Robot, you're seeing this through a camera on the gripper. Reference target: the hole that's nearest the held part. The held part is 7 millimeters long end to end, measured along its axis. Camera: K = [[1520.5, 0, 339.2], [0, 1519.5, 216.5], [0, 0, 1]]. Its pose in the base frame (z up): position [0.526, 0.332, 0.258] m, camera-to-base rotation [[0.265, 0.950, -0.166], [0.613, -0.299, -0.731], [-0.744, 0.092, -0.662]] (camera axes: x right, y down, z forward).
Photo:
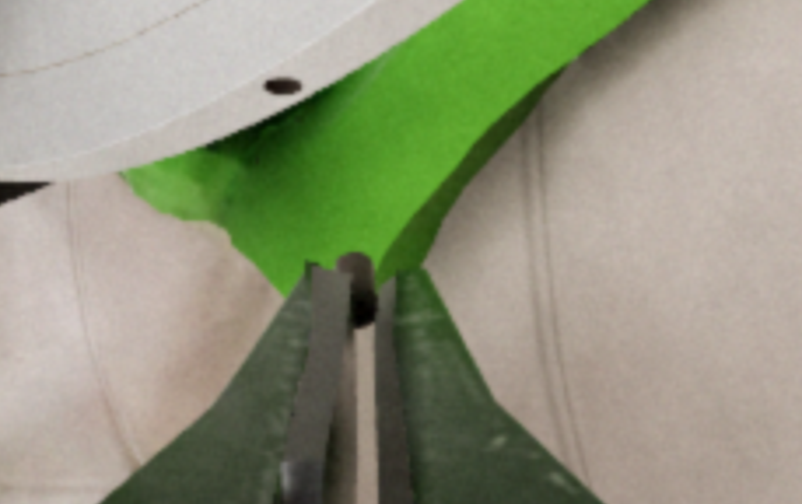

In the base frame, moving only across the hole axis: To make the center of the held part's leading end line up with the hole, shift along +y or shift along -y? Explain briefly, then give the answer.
Move right ≈ -7.5 mm, along [0.25, 0.60, -0.75]
Move to the far side ≈ 3.6 mm, along [0.19, -0.80, -0.57]
y: -7.5 × 0.6 + 3.6 × -0.8 = -7.4 mm
So: -y
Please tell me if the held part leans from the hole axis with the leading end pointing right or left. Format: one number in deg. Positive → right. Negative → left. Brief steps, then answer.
Leading end at (354,266)
10 mm back along its center line: (358,336)
If it were straight, that would be at (355,358)
The difference has a component of 2.0 px right
At about 9.94 px/mm, that's 2.0 / 9.94 = 0.2 mm
Its back end leans asin(0.2 / 10) = 1° that way, so its leading end points left
So: -1
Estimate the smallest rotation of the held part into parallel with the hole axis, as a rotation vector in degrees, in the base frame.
[7, 15, -20]
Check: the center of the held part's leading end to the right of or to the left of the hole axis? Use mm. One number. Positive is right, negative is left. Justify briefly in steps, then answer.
Leading end at (354,266), hole at (283,86)
Gap along the axis ≈ 22.7 mm
Pushed straight in, it lands at (350,71)
Its miss has a component of 67.7 px right
Scale that way ≈ 9.03 px/mm
Offset = 67.7 / 9.03 = 7.5 mm
So: 7.5
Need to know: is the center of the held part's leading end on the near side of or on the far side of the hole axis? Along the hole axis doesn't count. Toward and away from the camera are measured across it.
near side
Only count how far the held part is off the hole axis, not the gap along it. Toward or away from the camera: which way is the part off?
Toward the camera
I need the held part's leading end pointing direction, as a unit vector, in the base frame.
[-0.77, -0.36, -0.52]
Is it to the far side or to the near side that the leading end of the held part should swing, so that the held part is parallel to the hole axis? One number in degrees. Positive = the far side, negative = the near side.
-26
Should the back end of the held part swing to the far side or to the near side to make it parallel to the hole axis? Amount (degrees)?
far side, 26 degrees
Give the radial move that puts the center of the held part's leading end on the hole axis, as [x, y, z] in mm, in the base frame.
[-1.2, -7.4, 3.6]
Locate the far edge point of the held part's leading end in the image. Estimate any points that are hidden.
(354,280)
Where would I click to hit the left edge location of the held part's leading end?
(333,266)
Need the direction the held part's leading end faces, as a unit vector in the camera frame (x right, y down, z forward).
[-0.04, -0.67, 0.74]
